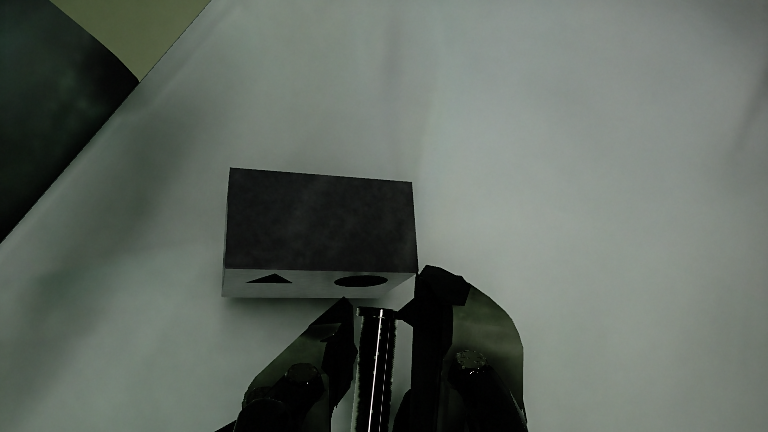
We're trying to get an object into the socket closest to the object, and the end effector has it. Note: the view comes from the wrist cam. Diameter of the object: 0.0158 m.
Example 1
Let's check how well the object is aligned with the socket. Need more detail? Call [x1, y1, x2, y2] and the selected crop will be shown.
[260, 222, 470, 432]
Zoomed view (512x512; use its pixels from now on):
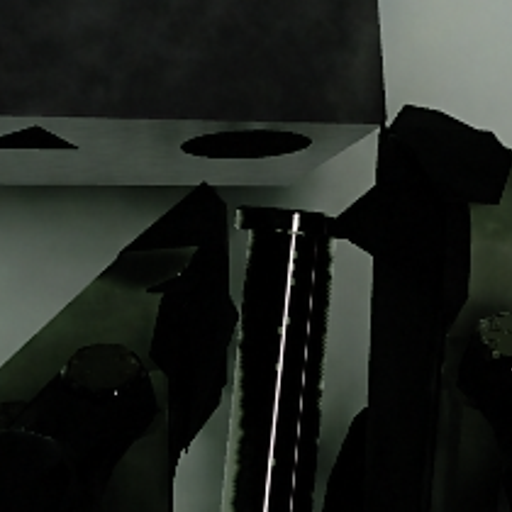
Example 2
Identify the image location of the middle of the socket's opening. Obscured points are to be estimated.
(246, 145)
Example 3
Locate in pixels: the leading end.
(295, 211)
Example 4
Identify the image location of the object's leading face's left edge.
(237, 205)
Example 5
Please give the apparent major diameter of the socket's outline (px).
130
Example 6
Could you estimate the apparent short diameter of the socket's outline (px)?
28
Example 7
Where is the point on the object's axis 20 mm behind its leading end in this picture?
(280, 363)
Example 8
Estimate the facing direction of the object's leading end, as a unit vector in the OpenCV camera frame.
[0.09, -0.97, 0.20]
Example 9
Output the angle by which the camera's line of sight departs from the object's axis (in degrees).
88.4
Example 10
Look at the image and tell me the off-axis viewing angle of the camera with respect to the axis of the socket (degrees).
77.8
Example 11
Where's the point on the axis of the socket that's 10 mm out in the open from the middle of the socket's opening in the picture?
(249, 216)
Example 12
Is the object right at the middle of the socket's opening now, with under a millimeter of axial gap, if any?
No
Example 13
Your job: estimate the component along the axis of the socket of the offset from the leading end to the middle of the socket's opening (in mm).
9.9
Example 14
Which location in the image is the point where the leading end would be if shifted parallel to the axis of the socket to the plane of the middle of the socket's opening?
(291, 139)
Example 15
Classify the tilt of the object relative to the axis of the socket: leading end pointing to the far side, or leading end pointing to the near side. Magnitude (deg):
7.7 degrees to the near side
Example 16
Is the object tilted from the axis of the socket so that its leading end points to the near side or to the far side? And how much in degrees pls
7.7 degrees to the near side
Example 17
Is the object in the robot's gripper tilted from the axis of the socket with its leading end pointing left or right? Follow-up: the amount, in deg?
8.2 degrees right
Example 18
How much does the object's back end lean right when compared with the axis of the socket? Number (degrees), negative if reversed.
-8.2
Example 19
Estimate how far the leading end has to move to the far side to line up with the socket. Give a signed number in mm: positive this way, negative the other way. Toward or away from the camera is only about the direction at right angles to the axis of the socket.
2.0
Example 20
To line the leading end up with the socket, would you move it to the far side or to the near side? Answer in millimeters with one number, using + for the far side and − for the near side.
2.0
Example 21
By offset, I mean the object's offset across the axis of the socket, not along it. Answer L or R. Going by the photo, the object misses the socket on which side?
R
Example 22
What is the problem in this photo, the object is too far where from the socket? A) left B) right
B
